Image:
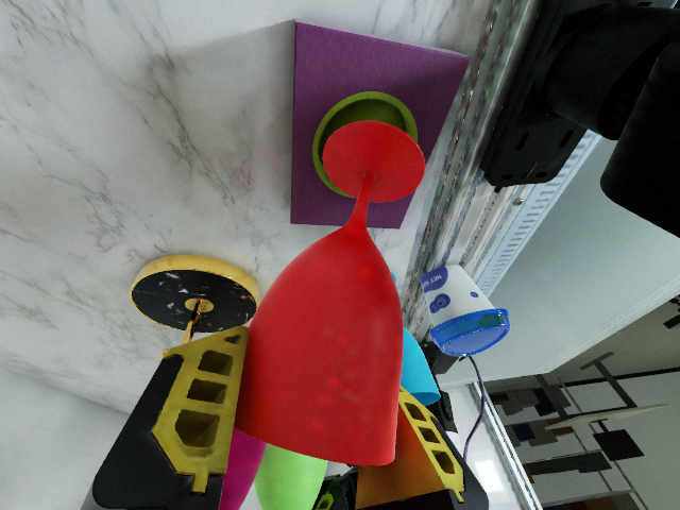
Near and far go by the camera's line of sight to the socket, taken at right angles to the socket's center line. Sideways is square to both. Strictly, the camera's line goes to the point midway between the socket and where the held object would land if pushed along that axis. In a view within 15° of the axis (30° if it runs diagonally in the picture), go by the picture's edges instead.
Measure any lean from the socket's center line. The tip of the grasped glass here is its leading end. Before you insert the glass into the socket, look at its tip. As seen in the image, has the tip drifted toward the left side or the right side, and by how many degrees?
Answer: The right side, 27 degrees
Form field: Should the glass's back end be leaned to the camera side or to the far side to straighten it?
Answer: The back end should be leaned 7° to the camera side.
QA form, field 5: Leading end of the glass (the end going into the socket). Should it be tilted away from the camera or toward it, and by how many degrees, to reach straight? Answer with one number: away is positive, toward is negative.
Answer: 7°
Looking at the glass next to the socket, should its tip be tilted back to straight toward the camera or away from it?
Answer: Its tip should be tilted back away from the camera.
